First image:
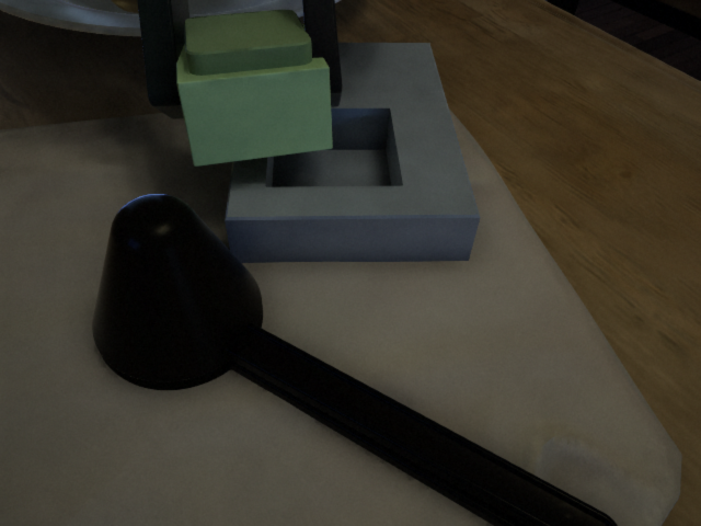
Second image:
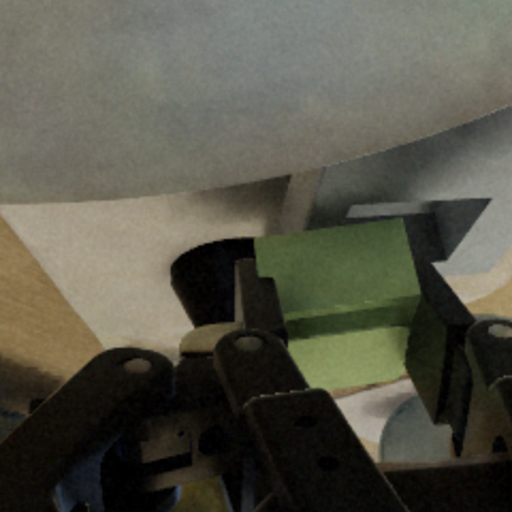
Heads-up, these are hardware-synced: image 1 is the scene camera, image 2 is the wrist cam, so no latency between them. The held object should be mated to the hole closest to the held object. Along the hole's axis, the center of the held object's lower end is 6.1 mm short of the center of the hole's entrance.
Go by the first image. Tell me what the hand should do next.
Swing the held object's rear end 2° right and 10° towards the camera, pivoting on its leading end. Roll it 10° clockwise, as seen from its rear end. Shift the held object 19 mm right and 1 mm away from the camera. Then guide it straight in.
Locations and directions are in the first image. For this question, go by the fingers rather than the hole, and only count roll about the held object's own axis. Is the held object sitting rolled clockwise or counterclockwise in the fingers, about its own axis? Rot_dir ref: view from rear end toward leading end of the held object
Counterclockwise
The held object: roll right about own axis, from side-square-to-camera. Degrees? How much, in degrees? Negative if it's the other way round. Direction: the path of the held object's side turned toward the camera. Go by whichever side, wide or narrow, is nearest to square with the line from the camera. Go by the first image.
3
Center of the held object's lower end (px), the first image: (257,128)
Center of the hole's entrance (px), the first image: (332,144)
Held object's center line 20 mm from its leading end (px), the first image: (246,46)
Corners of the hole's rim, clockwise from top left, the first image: (270,108), (389,108), (403,185), (265,187)
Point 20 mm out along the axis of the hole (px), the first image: (333,74)
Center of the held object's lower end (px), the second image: (329,268)
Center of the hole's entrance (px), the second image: (404,236)
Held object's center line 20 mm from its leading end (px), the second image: (343,346)
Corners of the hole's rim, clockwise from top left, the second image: (351,205), (493,197), (446,261), (323,270)
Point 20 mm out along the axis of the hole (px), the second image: (421,315)
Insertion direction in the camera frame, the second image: [-0.10, -0.90, 0.42]
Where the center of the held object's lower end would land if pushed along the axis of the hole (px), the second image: (325,244)
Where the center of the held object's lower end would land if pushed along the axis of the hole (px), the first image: (259,148)
